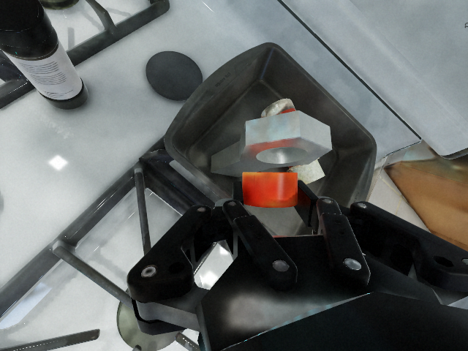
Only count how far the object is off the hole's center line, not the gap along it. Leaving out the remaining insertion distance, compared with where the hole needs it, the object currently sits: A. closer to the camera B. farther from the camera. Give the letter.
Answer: A
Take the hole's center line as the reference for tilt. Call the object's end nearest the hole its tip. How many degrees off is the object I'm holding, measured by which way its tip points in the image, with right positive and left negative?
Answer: 3°
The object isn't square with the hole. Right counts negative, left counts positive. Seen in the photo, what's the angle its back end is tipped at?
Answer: 3°
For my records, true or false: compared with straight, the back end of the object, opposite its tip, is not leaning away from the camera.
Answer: False
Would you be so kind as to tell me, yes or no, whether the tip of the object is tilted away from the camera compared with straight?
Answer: No
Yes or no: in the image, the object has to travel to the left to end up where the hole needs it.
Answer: No
